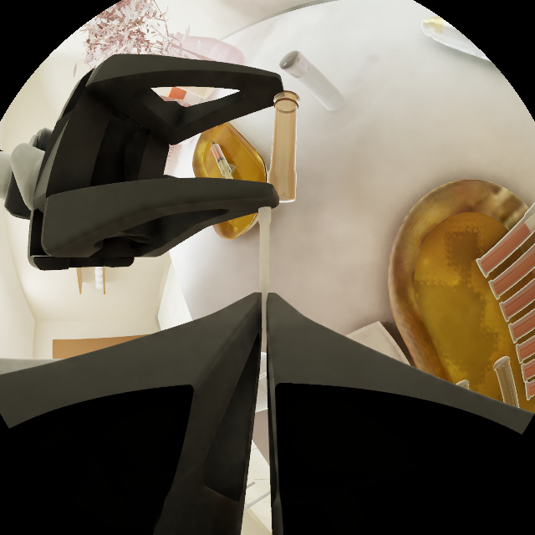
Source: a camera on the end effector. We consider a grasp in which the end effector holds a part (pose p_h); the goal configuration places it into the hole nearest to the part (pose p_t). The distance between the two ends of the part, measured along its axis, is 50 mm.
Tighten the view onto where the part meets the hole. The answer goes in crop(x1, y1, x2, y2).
crop(190, 180, 310, 300)
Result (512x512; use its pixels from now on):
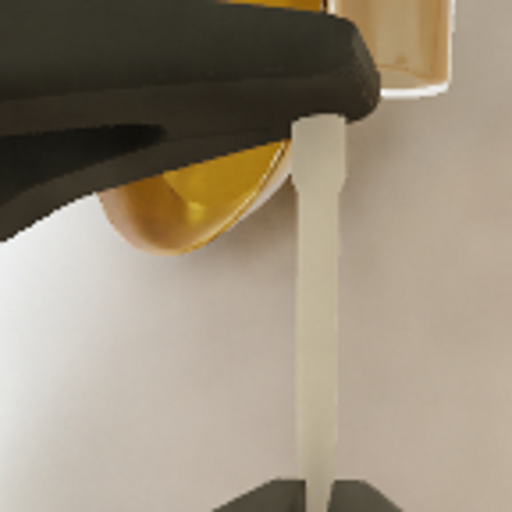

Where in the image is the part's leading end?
[319, 112]

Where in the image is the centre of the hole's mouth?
[387, 79]

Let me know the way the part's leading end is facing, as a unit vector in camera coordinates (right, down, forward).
[0.01, -0.97, -0.25]

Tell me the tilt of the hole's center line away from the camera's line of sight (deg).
76°

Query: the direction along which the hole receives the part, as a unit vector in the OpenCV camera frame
[0.03, -1.00, -0.08]

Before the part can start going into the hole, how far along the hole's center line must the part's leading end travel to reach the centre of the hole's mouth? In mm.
2.7 mm

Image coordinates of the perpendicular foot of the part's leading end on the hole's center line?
[387, 113]

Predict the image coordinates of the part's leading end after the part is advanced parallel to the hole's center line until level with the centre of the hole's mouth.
[320, 77]

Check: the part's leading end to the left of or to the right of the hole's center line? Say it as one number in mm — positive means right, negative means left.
-5.0

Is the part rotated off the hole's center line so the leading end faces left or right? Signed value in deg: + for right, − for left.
-1

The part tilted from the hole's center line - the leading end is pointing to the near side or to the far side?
Near side

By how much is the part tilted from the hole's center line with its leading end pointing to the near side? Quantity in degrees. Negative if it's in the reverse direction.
+10

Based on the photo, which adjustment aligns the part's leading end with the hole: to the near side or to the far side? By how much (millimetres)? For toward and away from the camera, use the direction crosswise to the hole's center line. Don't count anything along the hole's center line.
Near side, 0.1 mm
